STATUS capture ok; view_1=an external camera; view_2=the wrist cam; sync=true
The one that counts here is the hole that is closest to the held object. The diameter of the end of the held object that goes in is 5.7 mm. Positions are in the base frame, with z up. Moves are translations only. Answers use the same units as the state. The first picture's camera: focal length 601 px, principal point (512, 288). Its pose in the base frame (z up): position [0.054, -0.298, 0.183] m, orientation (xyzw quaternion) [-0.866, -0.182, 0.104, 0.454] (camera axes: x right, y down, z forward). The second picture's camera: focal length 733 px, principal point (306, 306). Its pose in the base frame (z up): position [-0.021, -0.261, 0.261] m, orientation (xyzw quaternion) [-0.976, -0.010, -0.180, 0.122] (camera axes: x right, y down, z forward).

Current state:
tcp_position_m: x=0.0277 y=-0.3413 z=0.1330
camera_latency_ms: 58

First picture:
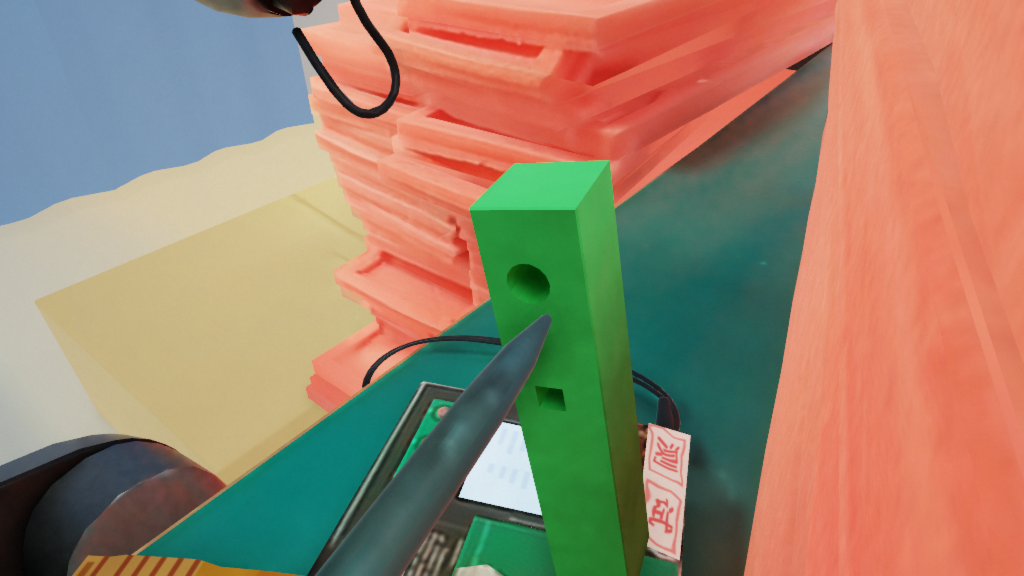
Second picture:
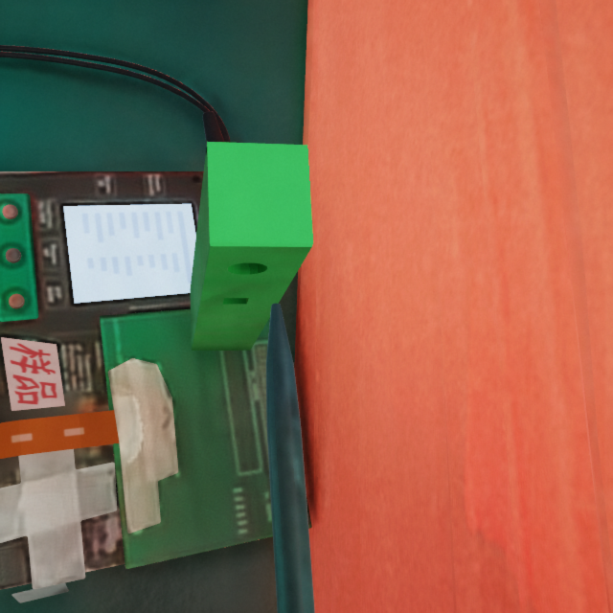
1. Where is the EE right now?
x=0.0277 y=-0.3413 z=0.1330

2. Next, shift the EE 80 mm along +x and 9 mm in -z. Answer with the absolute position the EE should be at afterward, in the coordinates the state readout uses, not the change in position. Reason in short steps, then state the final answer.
Now at x=0.0277 y=-0.3413 z=0.1330
Move by x=0.0800 y=0.0000 z=-0.0090
x: 0.0277 + 0.0800 = 0.1077
y: -0.3413 + 0.0000 = -0.3413
z: 0.1330 - 0.0090 = 0.1240
Answer: x=0.1077 y=-0.3413 z=0.1240

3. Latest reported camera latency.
58 ms

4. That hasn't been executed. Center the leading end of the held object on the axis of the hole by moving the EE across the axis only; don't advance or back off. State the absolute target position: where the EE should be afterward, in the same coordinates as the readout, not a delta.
x=0.0216 y=-0.3415 z=0.1340
